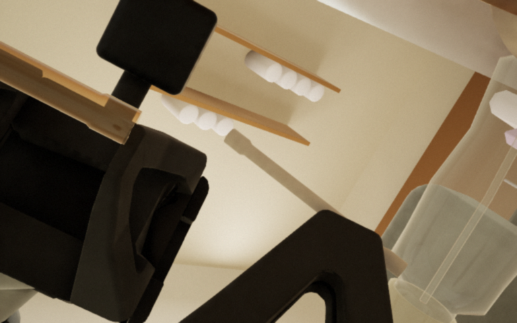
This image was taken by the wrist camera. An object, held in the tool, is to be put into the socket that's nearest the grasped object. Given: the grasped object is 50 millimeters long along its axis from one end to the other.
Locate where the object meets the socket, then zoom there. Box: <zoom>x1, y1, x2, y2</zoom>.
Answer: <zoom>120, 0, 390, 270</zoom>
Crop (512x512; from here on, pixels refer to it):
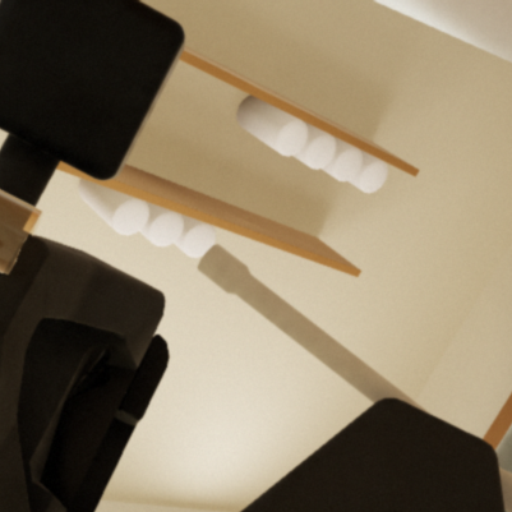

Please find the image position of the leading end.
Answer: (207, 256)

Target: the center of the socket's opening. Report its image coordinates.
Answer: (24, 243)

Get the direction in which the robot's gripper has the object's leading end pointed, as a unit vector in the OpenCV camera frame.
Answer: [-0.77, -0.60, 0.22]

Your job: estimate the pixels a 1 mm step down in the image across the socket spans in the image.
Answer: 8.0

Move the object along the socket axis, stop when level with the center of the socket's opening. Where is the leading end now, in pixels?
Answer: (49, 184)

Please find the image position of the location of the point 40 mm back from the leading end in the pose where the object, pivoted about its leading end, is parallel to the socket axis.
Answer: (488, 384)

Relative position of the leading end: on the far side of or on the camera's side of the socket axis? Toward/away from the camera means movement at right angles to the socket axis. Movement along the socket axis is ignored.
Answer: Camera's side

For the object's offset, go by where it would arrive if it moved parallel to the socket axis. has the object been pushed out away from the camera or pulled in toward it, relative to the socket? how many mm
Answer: pulled in toward the camera, 2.0 mm

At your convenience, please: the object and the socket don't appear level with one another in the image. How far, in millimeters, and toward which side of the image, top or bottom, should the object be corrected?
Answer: Toward the bottom, 8.0 mm

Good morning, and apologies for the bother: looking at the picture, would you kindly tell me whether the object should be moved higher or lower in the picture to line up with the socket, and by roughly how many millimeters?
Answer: Lower, by 8.0 mm

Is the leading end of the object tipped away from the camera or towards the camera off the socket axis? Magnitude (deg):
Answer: Away, 19 degrees
